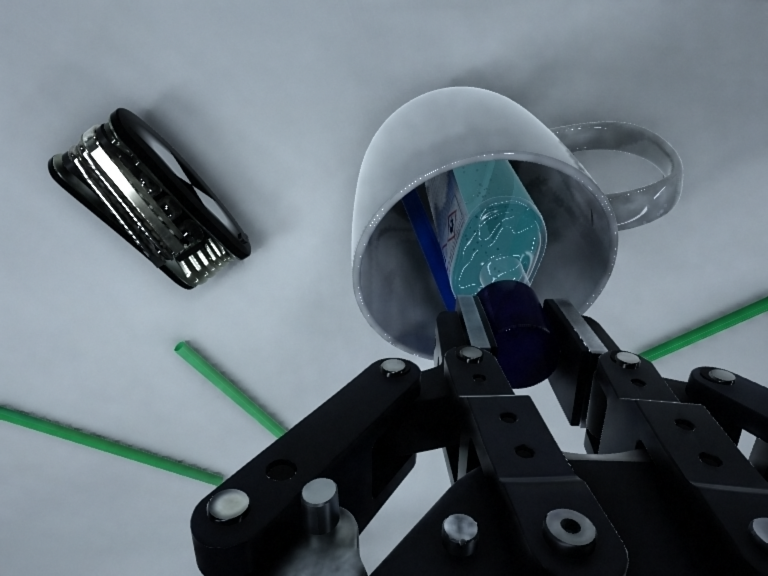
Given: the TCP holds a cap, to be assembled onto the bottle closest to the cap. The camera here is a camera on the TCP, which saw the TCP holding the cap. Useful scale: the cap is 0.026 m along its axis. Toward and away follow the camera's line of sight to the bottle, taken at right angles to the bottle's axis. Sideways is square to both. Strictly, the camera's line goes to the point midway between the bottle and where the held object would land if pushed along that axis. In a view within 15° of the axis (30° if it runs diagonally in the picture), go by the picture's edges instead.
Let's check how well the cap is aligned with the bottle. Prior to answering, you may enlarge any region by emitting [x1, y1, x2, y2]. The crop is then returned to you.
[400, 200, 580, 380]
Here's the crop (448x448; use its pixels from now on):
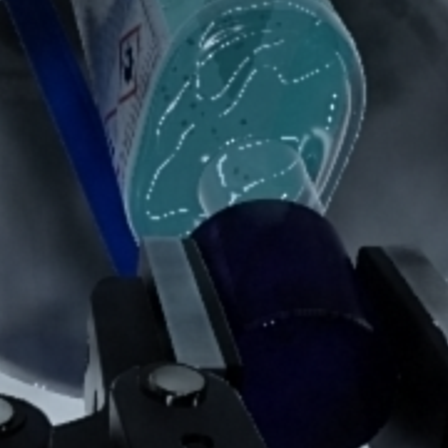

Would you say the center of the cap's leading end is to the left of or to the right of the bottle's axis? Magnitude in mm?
3.4 mm left

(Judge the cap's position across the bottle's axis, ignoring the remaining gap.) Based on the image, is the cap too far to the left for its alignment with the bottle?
Yes

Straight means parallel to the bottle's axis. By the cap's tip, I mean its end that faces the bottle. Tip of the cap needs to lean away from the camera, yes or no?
No

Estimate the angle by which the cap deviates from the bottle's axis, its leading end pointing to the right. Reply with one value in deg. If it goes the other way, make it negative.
+1

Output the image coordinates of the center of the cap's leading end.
x=259, y=270

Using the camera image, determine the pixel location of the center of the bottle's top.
x=254, y=184

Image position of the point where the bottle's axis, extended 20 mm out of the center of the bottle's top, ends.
x=290, y=277

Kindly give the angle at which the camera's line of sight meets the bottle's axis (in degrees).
40

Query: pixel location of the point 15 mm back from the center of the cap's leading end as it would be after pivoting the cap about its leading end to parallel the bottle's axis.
x=288, y=351

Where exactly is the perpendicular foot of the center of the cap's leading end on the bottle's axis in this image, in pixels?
x=285, y=263

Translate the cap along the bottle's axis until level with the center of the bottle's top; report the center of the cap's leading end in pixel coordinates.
x=230, y=190
